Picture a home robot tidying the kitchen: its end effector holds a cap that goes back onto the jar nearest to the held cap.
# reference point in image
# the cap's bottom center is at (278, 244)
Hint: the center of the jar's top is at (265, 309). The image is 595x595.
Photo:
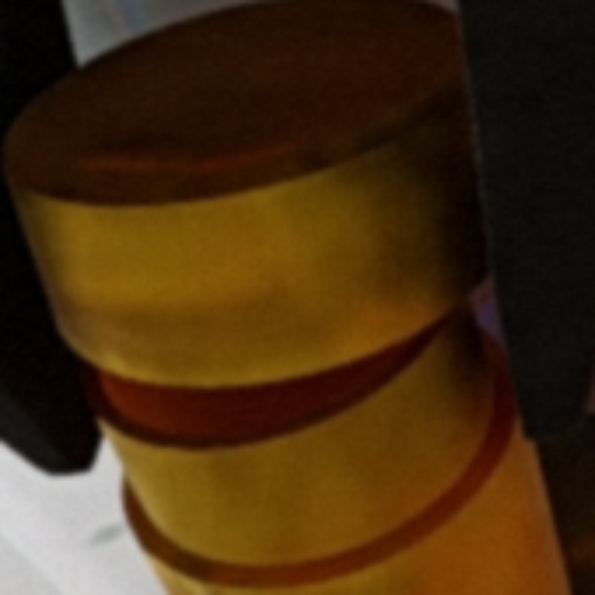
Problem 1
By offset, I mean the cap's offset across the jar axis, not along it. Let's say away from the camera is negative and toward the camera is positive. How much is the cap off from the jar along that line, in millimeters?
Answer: -1.2 mm
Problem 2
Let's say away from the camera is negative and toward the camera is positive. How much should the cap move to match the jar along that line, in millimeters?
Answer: +1.2 mm
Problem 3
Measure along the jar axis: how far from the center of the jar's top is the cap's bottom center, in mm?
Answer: 3.2 mm
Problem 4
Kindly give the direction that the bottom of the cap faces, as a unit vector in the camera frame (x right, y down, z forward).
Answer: [0.24, 0.84, 0.49]
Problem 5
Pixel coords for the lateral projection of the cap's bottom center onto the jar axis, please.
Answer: (248, 267)
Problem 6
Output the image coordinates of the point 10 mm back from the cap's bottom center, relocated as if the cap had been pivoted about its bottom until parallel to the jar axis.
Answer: (224, 104)
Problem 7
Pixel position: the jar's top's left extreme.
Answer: (79, 382)
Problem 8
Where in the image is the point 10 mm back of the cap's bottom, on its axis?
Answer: (240, 96)
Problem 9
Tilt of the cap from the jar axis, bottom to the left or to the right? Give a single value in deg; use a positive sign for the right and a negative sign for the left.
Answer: -6
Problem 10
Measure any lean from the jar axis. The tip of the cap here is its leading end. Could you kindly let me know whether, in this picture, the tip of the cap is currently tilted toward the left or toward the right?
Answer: The tip is tilted toward the left.
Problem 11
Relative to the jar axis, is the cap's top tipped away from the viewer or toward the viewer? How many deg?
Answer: away, 2 degrees
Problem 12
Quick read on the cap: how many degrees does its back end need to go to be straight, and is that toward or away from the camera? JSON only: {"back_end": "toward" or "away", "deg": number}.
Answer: {"back_end": "toward", "deg": 2}
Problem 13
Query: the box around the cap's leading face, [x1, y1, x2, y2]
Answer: [54, 137, 511, 385]
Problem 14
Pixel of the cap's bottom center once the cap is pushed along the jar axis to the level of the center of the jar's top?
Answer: (294, 286)
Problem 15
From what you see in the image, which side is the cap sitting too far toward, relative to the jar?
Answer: The right
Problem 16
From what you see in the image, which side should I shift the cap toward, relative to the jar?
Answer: The left
